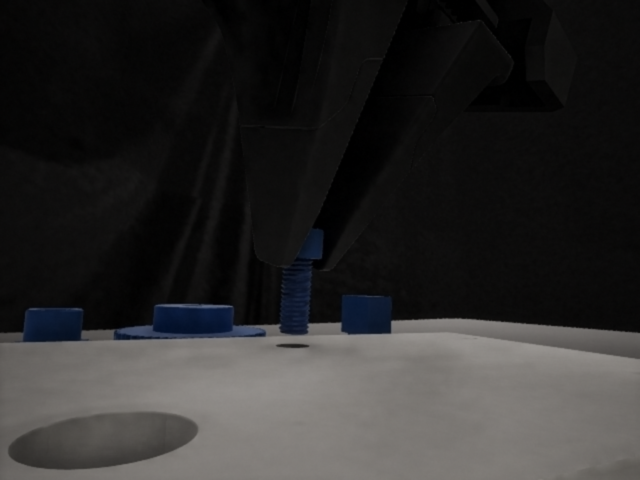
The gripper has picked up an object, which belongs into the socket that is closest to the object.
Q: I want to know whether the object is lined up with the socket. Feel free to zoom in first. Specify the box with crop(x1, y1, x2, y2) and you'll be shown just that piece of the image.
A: crop(220, 230, 360, 370)
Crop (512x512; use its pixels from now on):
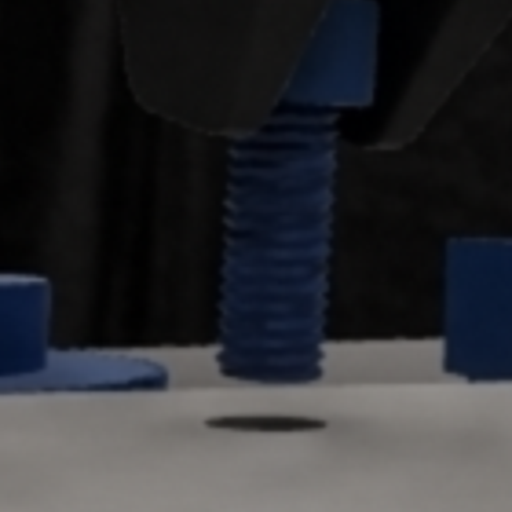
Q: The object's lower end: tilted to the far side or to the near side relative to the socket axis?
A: far side
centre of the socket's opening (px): (266, 422)
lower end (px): (268, 371)
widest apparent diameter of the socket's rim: 122 px
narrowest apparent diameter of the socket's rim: 16 px
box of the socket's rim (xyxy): [205, 414, 327, 430]
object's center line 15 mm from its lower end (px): (282, 170)
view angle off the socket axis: 83°
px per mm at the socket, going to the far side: 1.7
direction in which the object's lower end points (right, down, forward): [-0.07, 1.00, -0.02]
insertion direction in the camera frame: [-0.02, 0.99, -0.12]
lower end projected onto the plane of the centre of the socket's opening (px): (267, 421)
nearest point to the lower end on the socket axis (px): (267, 372)
